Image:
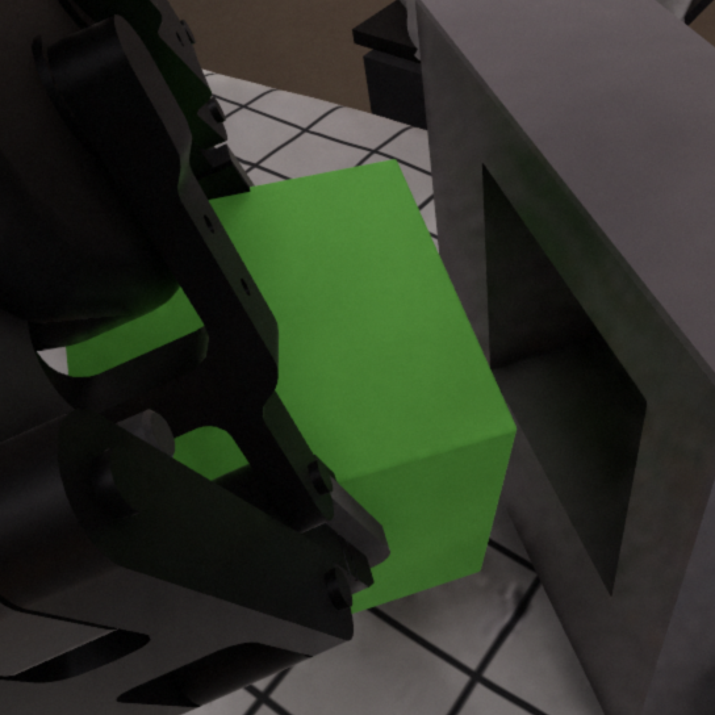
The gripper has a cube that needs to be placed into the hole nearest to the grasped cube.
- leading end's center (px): (441,373)
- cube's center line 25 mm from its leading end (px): (333,402)
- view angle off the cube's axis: 77.4 degrees
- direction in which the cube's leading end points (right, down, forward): [0.94, -0.23, 0.24]
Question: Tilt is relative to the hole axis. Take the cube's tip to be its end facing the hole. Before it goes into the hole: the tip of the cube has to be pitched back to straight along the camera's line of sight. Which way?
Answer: Toward the lens
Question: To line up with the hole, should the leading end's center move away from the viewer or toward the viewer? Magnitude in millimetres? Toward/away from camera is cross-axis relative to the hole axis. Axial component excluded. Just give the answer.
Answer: 5.0 mm toward
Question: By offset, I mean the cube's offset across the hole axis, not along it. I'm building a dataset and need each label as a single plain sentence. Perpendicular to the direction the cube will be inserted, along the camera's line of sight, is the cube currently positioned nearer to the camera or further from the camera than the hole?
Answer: It is positioned further from the camera.
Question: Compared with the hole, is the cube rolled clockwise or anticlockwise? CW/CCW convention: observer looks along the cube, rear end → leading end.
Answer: clockwise
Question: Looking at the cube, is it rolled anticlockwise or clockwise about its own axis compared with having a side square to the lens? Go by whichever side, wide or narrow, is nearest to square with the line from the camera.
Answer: anticlockwise
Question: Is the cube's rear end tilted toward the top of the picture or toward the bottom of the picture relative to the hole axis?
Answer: up
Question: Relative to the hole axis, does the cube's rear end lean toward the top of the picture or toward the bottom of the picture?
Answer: up
